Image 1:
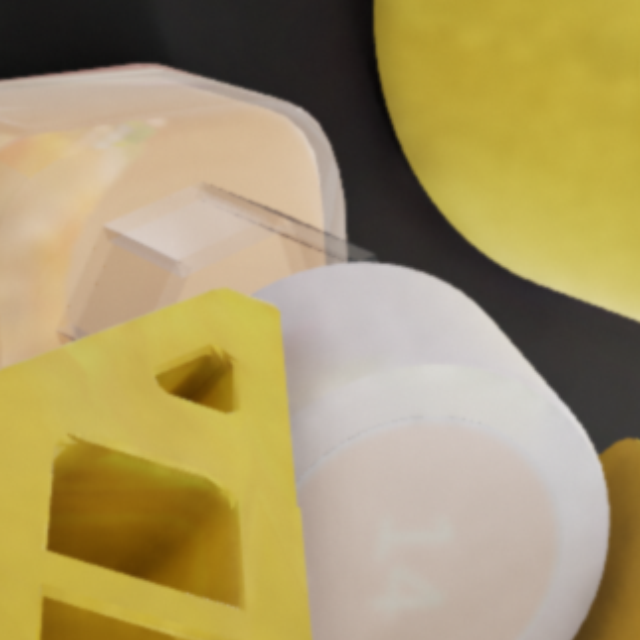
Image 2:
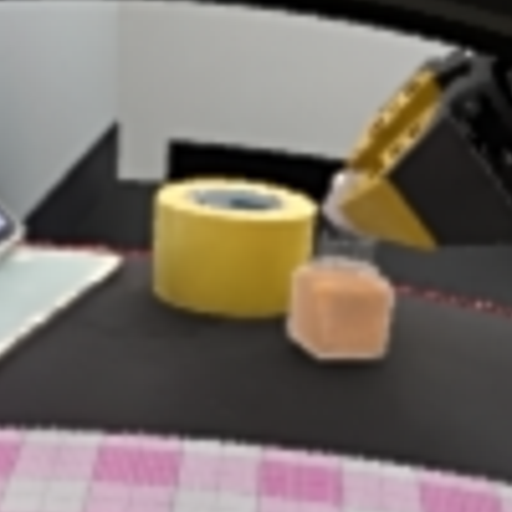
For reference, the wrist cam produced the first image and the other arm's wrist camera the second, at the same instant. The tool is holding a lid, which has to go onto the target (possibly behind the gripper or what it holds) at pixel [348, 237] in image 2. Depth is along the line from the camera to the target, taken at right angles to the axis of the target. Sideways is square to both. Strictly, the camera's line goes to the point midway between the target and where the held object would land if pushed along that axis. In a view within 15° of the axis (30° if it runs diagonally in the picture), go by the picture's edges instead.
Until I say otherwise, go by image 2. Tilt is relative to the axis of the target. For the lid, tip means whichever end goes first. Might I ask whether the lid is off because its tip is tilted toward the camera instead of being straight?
No
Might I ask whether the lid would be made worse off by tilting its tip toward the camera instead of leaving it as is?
No
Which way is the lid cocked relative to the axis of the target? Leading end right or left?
left
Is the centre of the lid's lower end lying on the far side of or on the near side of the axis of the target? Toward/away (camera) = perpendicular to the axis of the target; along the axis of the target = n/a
far side
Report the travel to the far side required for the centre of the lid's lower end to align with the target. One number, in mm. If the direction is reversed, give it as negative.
-4.2
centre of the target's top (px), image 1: (271, 366)
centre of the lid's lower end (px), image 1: (341, 442)
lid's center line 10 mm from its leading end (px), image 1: (378, 504)
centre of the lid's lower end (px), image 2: (357, 221)
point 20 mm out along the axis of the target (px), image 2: (353, 194)
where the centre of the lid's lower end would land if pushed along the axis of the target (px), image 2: (356, 235)
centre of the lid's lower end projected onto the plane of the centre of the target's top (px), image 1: (300, 419)
